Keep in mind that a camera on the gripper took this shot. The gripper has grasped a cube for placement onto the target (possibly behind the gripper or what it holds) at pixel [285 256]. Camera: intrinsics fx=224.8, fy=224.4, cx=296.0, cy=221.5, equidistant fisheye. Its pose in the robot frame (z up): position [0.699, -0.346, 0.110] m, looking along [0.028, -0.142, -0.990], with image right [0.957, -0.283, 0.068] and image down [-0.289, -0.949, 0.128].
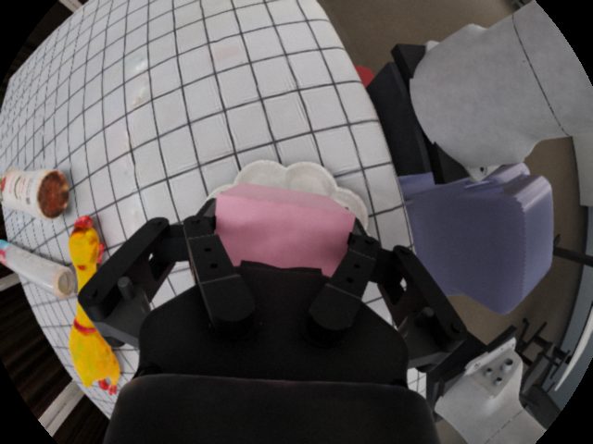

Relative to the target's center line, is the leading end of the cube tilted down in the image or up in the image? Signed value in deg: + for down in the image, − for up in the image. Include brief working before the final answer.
Leading end at (278, 230)
50 mm back along its center line: (277, 254)
If it were straight, that would be at (277, 244)
The difference has a component of 10.1 px down in the image
At about 1.6 px/mm, that's 10.1 / 1.6 = 6.3 mm
Its tail end leans asin(6.3 / 50) = 7° that way, so its leading end points up in the image
=> -7

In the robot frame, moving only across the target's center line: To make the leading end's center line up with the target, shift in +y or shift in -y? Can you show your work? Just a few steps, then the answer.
Move right ≈ 5.6 mm, along [0.96, -0.28, 0.00]
Move down in the image ≈ 27.3 mm, along [-0.28, -0.96, 0.00]
y: 5.6 × -0.28 + 27.3 × -0.96 = -27.8 mm
=> -y

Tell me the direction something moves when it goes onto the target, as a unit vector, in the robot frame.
[0.00, 0.00, -1.00]

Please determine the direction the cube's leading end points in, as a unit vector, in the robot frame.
[0.04, 0.12, -0.99]

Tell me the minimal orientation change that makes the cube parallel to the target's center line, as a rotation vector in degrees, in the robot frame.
[-7, 2, 0]

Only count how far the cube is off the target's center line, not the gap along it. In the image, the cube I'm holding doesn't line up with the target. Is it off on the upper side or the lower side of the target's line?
upper

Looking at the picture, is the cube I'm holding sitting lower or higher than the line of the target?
higher
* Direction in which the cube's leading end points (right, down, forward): [-0.06, -0.25, 0.97]
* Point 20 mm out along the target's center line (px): (285, 263)
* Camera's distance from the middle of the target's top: 20.6 cm

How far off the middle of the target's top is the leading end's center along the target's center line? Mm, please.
Hard to tell at this size: roughly 0 to 19 mm. A closer look would help.
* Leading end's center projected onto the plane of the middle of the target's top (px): (278, 227)
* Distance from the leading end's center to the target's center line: 27.9 mm
